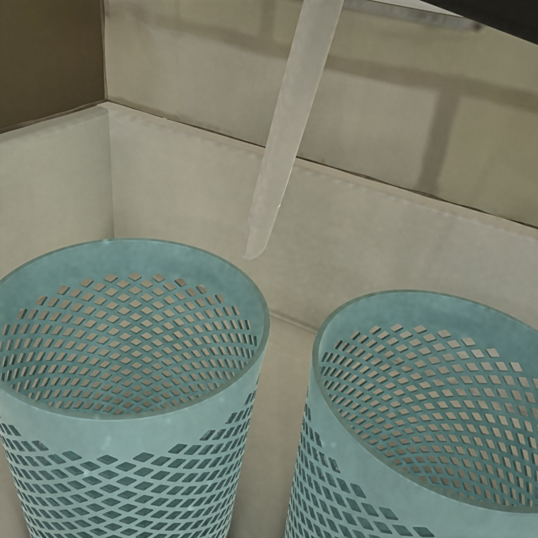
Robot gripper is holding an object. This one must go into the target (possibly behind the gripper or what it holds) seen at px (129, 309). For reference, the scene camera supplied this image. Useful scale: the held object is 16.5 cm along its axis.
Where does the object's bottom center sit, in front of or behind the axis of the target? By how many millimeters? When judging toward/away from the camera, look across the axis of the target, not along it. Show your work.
Bottom at (251, 256), target at (129, 309)
Gap along the axis ≈ 27.8 mm
Pushed straight in, it lands at (242, 330)
Its miss has a component of 18.1 px toward the viewer
Scale that way ≈ 1.96 px/mm
Offset = 18.1 / 1.96 = 9.2 mm
Answer: In front, 9.2 mm
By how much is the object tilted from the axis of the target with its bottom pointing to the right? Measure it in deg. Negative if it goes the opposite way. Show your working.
Bottom at (251, 256)
50 mm back along its center line: (300, 90)
If it were straight, that would be at (271, 82)
The difference has a component of 27.8 px to the right
At about 4.1 px/mm, that's 27.8 / 4.1 = 6.8 mm
Its rear end leans asin(6.8 / 50) = 8° that way, so its bottom points to the left
Answer: -8
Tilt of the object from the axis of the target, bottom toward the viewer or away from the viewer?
Away
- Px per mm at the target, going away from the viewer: 1.9
